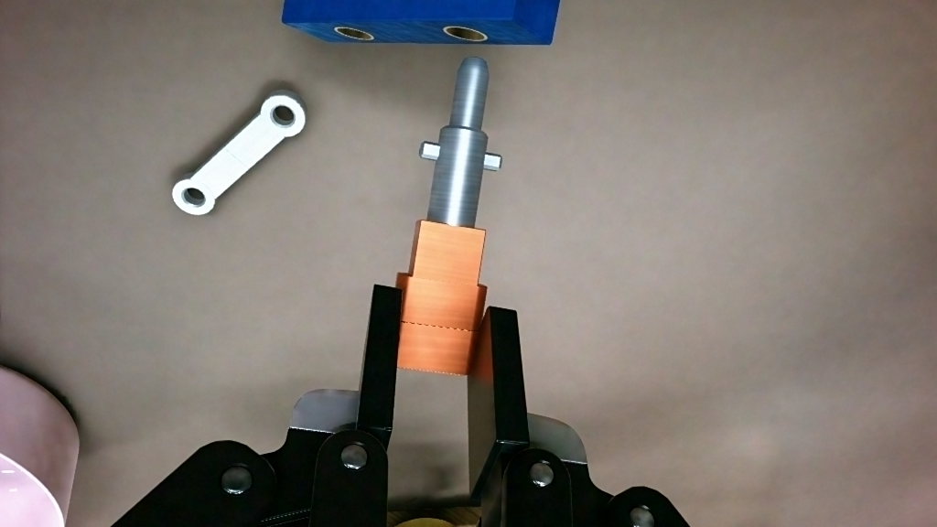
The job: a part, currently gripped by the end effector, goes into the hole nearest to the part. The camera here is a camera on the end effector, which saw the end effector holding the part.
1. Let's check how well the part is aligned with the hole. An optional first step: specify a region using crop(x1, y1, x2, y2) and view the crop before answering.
crop(390, 0, 570, 180)
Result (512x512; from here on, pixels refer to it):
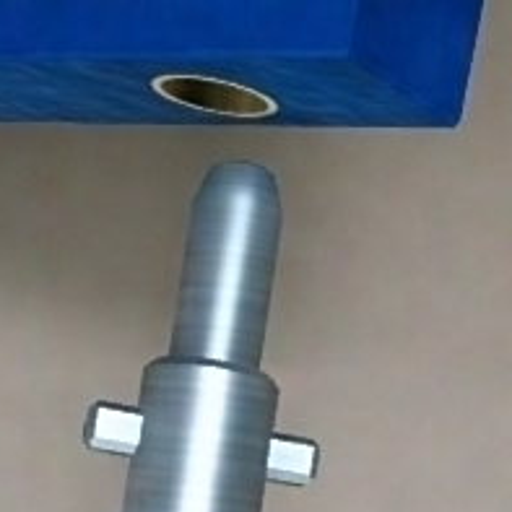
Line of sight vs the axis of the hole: 76.0°
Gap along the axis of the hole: 5.3 mm
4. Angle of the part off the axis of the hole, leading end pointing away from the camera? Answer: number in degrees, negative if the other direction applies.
+4.4
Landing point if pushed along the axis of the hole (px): [254, 108]
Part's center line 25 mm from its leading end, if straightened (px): [190, 457]
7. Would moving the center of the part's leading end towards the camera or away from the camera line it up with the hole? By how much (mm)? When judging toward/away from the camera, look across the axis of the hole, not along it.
Towards, 1.2 mm
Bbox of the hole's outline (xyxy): [159, 77, 268, 113]
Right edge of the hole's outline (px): [268, 107]
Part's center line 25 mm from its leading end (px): [199, 457]
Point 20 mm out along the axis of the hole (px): [171, 330]
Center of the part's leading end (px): [243, 169]
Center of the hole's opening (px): [214, 96]
